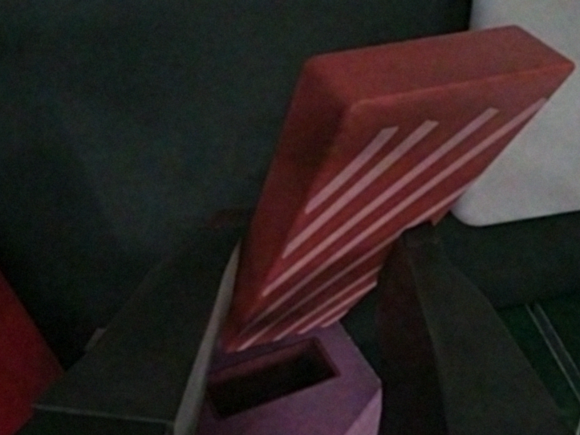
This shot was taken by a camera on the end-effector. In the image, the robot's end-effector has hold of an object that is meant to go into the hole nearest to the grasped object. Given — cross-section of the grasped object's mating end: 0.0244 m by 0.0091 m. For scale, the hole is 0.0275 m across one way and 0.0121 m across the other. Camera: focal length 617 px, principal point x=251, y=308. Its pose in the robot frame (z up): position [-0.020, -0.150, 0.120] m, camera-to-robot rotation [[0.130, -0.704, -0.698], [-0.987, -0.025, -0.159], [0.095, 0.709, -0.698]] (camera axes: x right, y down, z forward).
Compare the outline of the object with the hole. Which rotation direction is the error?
Clockwise
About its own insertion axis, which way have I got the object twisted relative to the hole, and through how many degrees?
Clockwise, through 2 degrees.
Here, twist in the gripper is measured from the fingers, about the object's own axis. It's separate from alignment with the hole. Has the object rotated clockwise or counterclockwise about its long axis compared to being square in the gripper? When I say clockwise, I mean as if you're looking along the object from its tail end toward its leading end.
counterclockwise
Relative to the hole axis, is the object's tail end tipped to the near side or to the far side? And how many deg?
26° to the near side
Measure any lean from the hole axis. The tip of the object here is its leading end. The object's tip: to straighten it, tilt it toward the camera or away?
Toward, by 26°.
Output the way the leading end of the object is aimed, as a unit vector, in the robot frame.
[-0.90, 0.01, -0.44]
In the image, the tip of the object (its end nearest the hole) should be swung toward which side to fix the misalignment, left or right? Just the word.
right
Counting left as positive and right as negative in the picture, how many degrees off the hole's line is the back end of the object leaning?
-12°
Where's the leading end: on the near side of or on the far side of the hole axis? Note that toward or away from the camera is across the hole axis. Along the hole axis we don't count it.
far side
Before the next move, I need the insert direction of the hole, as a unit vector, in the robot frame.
[-0.98, -0.18, 0.00]
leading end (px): x=273, y=320
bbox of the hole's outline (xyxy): [201, 338, 337, 418]
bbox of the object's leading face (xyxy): [211, 287, 333, 355]
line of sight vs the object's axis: 21°
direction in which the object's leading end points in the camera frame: [-0.17, 0.32, 0.93]
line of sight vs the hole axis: 38°
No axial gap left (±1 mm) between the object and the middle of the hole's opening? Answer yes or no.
no
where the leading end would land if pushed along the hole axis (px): x=274, y=364
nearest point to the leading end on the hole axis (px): x=266, y=332
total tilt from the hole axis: 28°
